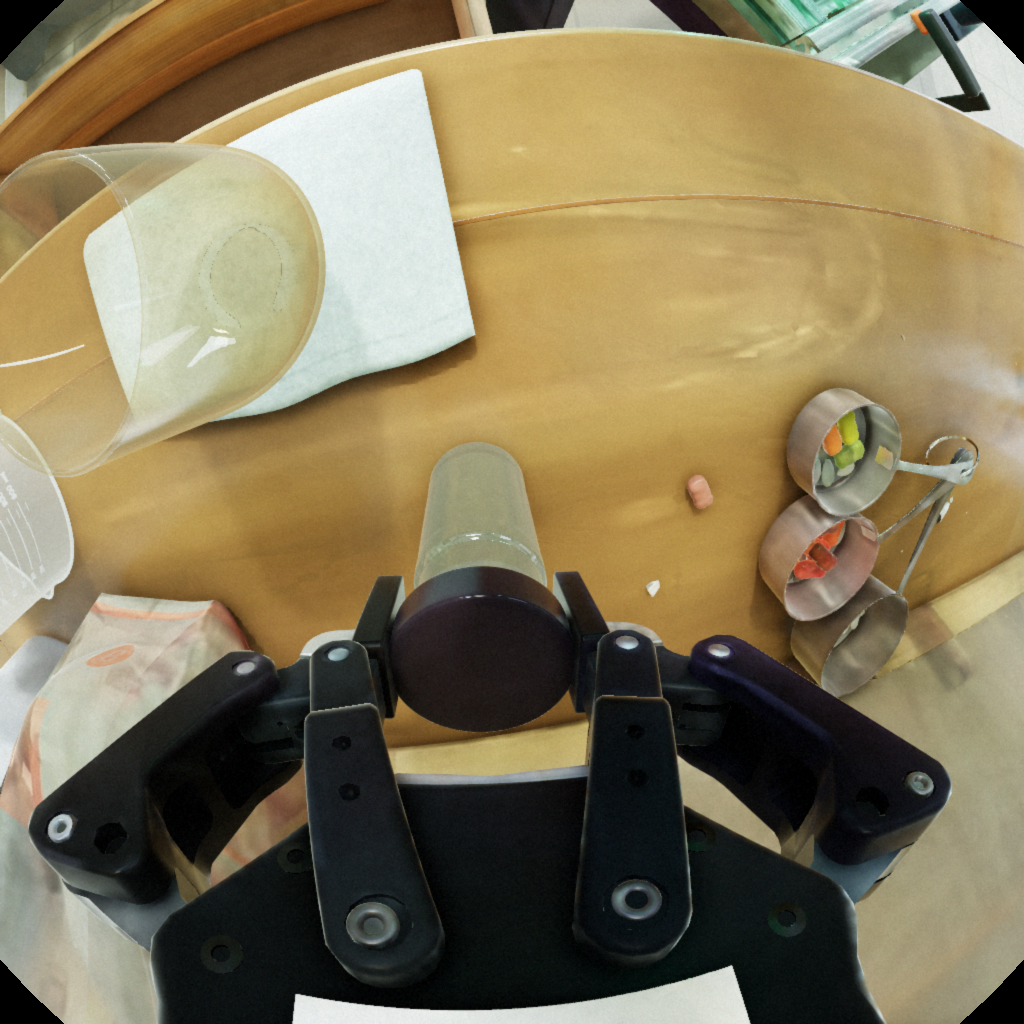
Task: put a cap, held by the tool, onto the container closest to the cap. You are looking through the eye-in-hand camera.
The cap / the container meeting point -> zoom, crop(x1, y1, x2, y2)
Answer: crop(270, 380, 580, 690)
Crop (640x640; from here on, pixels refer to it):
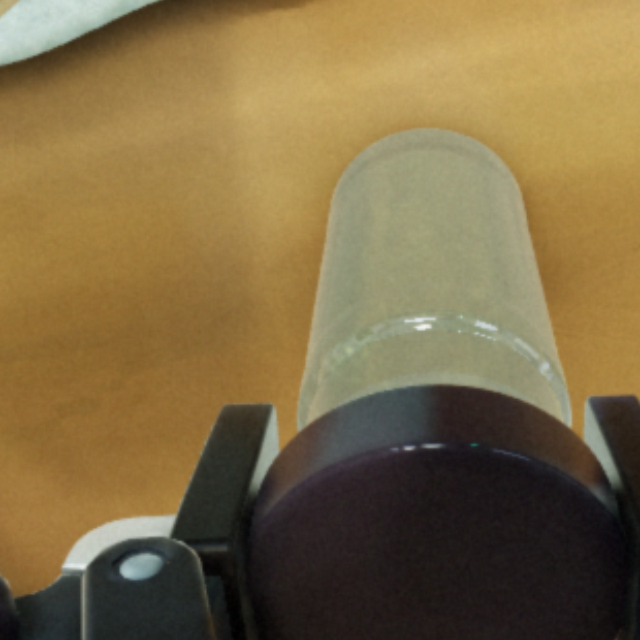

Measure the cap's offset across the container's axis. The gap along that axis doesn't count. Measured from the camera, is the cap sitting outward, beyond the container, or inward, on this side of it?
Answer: Inward

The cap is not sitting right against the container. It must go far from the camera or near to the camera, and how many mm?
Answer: Far from the camera, by 8.0 mm.

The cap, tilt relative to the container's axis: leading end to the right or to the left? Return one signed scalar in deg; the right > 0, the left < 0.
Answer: 0

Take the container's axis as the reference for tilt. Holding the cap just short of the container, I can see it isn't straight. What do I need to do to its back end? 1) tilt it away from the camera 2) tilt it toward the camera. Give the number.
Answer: 1

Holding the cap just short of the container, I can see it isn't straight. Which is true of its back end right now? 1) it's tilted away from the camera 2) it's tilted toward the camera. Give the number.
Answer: 2
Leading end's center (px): (435, 538)
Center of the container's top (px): (436, 482)
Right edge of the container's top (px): (572, 476)
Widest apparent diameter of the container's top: 270 px
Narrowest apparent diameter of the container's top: 199 px
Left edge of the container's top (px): (300, 486)
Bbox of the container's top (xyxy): [302, 373, 572, 573]
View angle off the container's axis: 42 degrees
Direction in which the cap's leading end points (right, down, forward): [-0.08, -0.41, 0.91]
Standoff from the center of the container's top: 19.2 mm
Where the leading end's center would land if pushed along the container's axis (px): (431, 439)
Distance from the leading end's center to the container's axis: 8.0 mm
